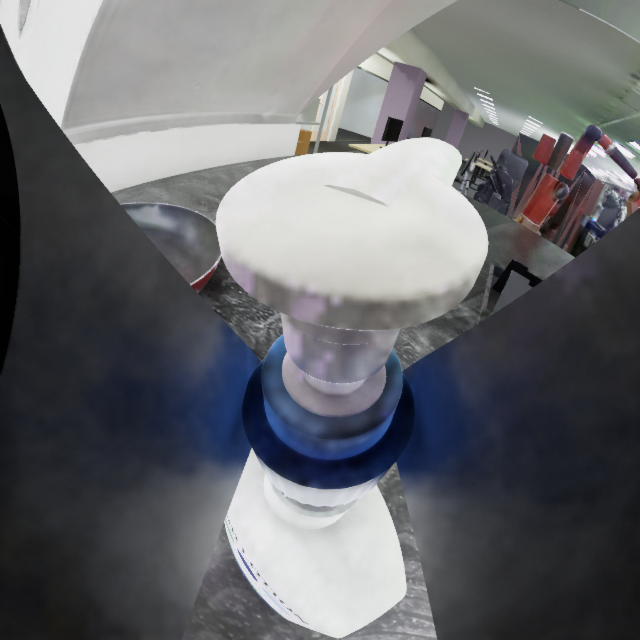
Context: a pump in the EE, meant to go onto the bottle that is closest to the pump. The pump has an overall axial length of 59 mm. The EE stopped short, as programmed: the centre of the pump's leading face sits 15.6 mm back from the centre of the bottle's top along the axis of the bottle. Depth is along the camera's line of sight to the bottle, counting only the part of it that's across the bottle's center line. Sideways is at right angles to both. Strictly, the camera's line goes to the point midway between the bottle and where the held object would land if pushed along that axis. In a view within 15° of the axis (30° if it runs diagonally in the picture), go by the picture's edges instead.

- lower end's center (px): (325, 441)
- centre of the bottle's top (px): (317, 470)
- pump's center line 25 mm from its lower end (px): (332, 389)
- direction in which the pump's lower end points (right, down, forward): [-0.03, 0.65, 0.76]
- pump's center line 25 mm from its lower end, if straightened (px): (359, 371)
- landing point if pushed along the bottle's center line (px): (311, 469)
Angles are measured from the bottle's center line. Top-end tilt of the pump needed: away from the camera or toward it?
The top end needs tilting 13° away from the camera.
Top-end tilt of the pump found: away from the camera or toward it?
The top end is tilted 13° toward the camera.
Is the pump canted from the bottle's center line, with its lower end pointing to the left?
no
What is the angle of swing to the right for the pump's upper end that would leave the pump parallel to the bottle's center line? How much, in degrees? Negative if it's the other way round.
6
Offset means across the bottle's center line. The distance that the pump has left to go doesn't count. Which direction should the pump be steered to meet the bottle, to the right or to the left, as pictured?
It should be steered to the right.
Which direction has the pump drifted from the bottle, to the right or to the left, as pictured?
It has drifted to the left.
